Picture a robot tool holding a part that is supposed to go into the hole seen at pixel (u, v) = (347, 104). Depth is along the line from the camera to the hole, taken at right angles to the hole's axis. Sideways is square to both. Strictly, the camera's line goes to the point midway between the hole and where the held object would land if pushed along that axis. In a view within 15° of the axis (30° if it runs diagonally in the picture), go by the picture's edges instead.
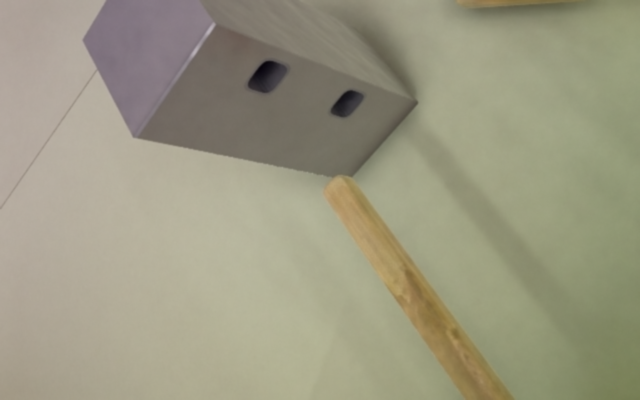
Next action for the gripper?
Tilt the part's rear end 2 degrees toward the viewer, pivoting on its leading end. Move the part 14.9 mm to the right and 15.8 mm away from the viewer. Then slide it straight in.
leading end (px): (335, 183)
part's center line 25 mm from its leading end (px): (391, 261)
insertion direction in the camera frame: [-0.49, -0.72, 0.49]
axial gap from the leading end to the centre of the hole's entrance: 27.5 mm
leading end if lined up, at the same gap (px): (399, 172)
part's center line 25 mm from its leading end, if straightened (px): (389, 260)
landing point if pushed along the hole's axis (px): (283, 109)
